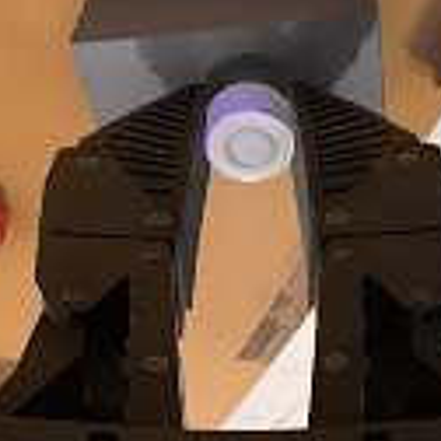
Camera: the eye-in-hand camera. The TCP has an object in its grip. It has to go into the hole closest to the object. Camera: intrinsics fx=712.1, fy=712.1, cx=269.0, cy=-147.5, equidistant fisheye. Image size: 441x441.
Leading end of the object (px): (248, 116)
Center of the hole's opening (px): (247, 89)
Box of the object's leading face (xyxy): [206, 80, 291, 151]
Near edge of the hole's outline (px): (247, 53)
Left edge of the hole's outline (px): (203, 88)
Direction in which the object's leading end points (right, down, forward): [-0.04, -0.18, 0.98]
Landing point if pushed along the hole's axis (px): (249, 105)

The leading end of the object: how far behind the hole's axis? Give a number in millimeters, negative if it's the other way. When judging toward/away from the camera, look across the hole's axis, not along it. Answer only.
+5.9

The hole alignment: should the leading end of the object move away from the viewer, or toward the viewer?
Toward

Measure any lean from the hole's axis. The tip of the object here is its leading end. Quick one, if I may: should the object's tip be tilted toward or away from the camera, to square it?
Toward

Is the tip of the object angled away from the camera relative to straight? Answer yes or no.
yes
